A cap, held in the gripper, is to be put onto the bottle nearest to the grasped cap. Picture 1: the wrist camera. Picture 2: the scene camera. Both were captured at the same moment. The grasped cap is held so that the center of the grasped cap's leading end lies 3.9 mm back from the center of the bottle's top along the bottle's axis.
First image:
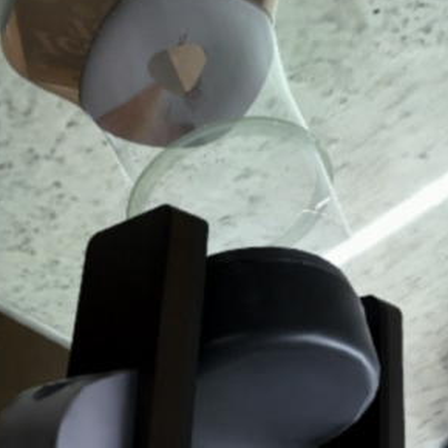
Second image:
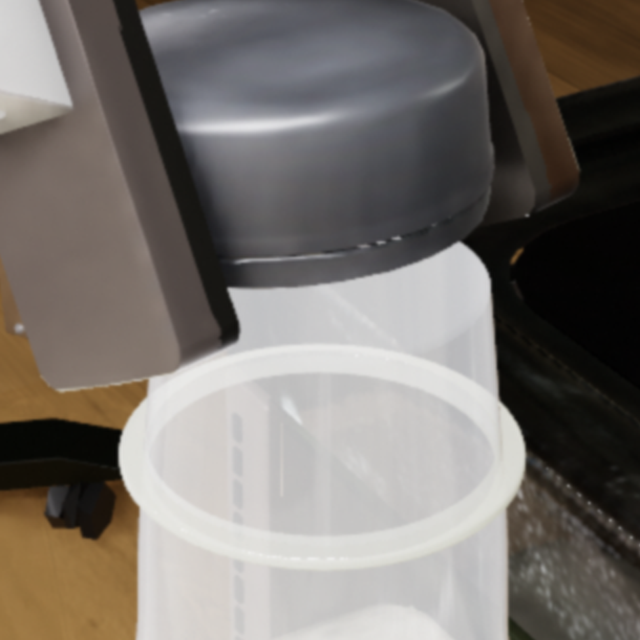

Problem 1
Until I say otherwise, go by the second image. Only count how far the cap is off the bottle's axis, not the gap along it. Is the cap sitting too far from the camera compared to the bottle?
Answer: Yes

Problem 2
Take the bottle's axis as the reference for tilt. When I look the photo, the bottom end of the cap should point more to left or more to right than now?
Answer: left

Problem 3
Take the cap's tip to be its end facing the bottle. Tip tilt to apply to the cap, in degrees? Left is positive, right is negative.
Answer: +2°

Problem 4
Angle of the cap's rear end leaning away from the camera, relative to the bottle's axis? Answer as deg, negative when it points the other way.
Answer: 5
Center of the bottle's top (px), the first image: (269, 279)
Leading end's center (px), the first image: (237, 324)
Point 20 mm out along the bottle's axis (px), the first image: (313, 380)
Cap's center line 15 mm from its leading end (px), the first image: (258, 405)
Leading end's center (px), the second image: (275, 207)
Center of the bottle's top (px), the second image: (322, 278)
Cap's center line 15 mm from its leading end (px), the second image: (269, 53)
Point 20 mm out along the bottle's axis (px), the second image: (322, 78)
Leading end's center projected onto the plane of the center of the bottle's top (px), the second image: (276, 243)
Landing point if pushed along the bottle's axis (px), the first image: (230, 305)

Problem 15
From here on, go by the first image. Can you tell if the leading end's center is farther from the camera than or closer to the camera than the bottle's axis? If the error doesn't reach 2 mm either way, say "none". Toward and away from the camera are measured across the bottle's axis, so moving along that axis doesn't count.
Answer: Farther
